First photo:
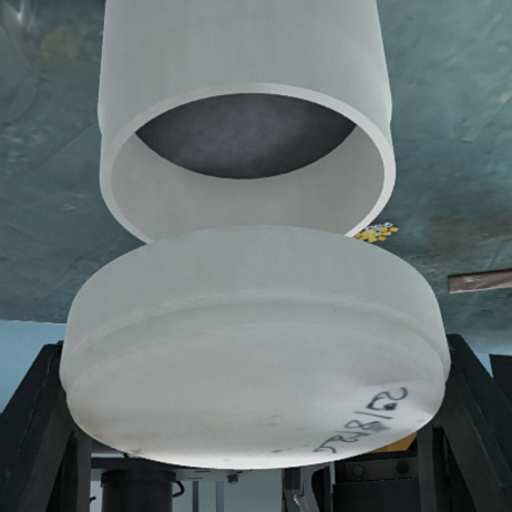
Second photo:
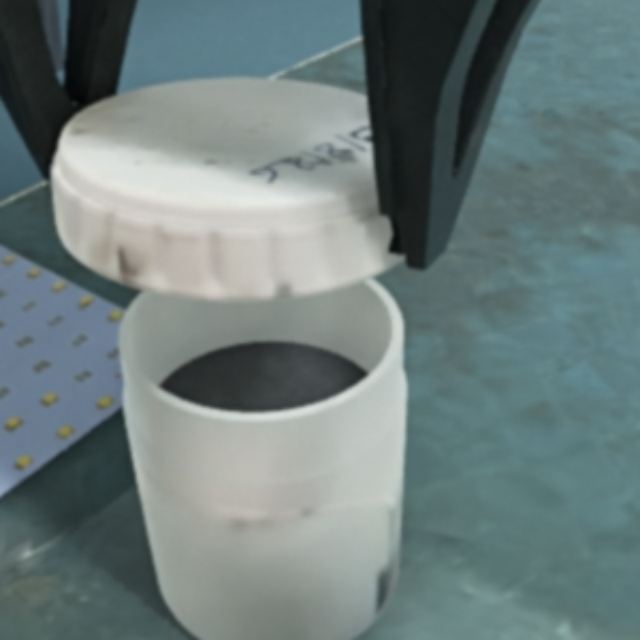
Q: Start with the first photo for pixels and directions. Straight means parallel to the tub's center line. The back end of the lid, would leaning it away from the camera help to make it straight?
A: Yes

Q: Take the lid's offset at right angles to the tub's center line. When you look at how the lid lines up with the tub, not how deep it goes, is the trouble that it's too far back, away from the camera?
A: Yes
